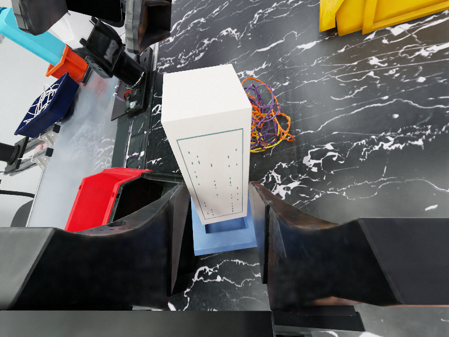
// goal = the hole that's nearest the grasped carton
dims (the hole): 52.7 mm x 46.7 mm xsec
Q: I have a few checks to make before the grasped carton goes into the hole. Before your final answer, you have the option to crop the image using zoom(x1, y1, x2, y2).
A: zoom(30, 0, 290, 260)
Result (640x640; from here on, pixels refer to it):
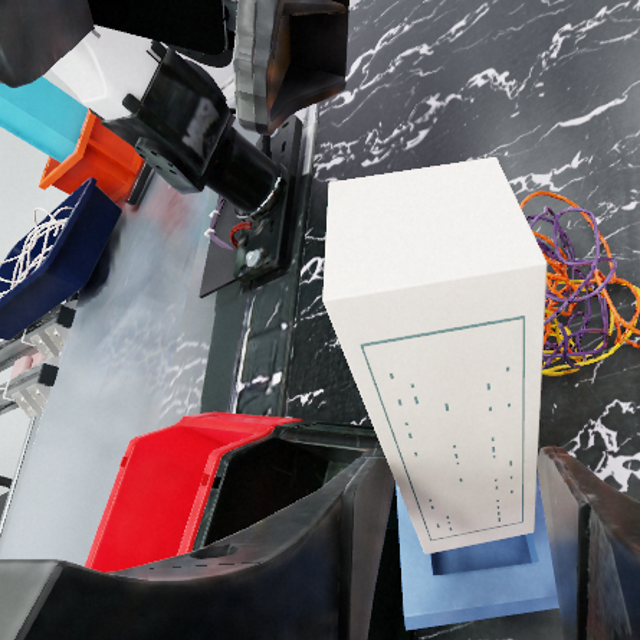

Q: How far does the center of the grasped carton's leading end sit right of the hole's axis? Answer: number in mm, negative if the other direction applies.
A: -5.0

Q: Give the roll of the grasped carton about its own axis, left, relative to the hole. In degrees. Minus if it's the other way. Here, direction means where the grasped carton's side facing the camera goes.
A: -1

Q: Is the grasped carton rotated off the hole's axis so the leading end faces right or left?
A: Right

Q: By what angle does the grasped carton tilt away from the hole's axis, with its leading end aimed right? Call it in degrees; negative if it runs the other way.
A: 8

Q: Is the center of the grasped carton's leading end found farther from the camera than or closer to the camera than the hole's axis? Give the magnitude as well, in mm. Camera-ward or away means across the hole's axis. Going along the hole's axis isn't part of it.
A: Closer, 1.1 mm

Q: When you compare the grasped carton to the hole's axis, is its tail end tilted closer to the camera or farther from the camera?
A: Closer

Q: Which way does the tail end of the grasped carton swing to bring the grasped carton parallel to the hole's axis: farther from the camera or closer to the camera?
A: Farther

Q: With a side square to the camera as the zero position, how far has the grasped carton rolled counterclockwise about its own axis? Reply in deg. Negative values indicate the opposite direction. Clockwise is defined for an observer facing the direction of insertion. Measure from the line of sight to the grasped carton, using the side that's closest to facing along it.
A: 1
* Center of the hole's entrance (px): (477, 514)
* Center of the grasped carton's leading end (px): (469, 489)
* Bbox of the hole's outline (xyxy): [422, 463, 539, 576]
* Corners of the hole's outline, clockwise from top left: (422, 471), (514, 463), (539, 562), (432, 576)
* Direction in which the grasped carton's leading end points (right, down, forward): [0.07, 0.63, 0.78]
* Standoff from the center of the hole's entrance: 22.5 mm
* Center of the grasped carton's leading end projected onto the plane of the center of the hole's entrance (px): (466, 514)
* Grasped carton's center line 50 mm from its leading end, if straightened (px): (478, 413)
